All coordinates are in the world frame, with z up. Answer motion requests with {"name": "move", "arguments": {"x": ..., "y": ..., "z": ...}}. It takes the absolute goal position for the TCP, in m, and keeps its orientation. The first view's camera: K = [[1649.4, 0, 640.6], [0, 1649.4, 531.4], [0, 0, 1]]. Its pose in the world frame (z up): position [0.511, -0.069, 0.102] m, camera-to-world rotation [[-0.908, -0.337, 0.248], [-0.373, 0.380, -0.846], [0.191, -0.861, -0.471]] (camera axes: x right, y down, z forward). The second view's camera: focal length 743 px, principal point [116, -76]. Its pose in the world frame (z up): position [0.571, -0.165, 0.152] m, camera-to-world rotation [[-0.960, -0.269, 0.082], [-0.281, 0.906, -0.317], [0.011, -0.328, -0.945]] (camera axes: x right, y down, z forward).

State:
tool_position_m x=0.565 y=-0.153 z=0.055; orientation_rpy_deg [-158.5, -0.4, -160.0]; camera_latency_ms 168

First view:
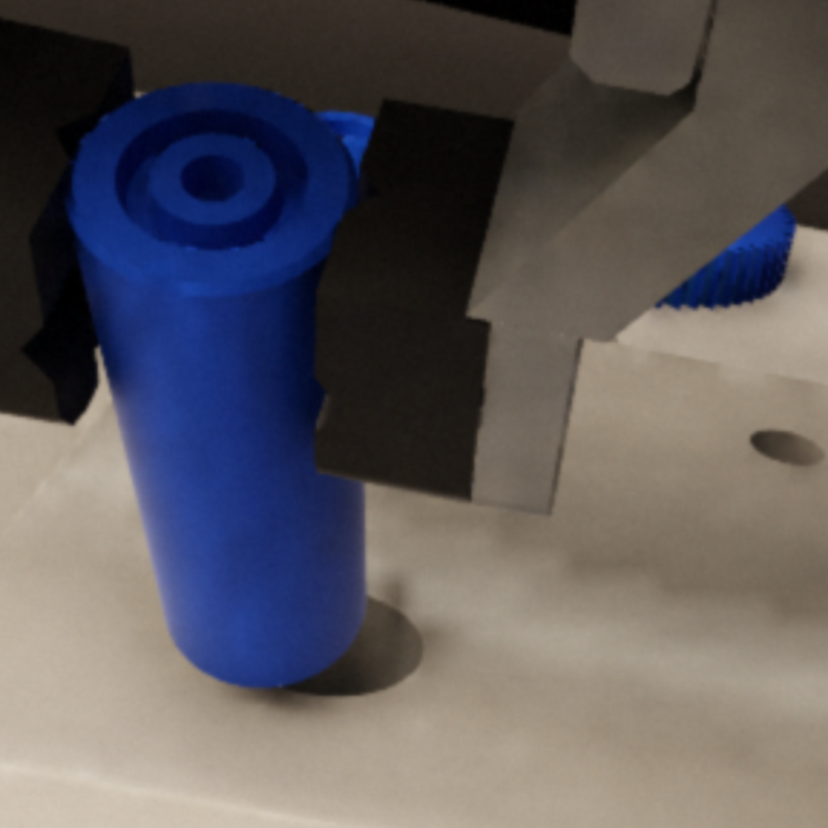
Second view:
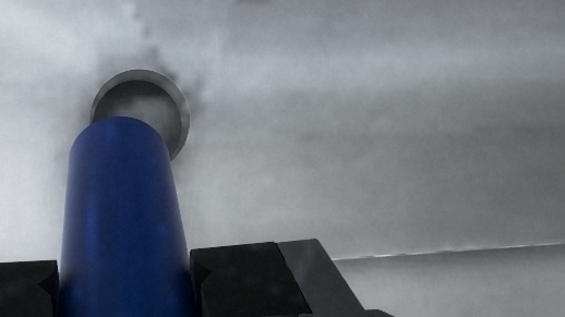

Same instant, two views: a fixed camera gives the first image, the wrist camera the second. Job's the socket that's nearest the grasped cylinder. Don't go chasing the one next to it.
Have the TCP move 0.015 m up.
{"name": "move", "arguments": {"x": 0.565, "y": -0.153, "z": 0.070}}
